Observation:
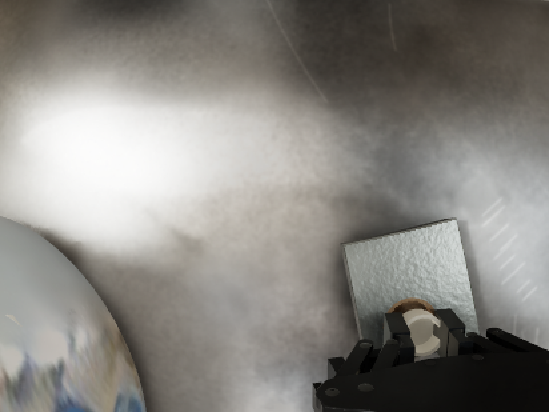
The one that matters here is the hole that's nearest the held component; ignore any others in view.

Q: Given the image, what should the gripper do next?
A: Shift the held component 1.8 mm to the left and 1.8 mm toward the top of the picture. Then slide it straight in.

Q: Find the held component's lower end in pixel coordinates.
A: (415, 328)

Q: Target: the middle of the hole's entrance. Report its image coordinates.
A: (411, 324)

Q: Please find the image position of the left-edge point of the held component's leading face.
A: (394, 329)

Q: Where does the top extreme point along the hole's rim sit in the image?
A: (411, 301)

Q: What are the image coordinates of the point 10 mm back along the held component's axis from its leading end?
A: (420, 333)

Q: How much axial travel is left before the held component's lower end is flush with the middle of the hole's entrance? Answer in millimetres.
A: 1.2 mm

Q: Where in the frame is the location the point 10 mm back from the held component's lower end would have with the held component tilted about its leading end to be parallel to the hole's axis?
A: (420, 333)

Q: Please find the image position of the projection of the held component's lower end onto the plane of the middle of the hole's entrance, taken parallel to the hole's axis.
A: (415, 327)
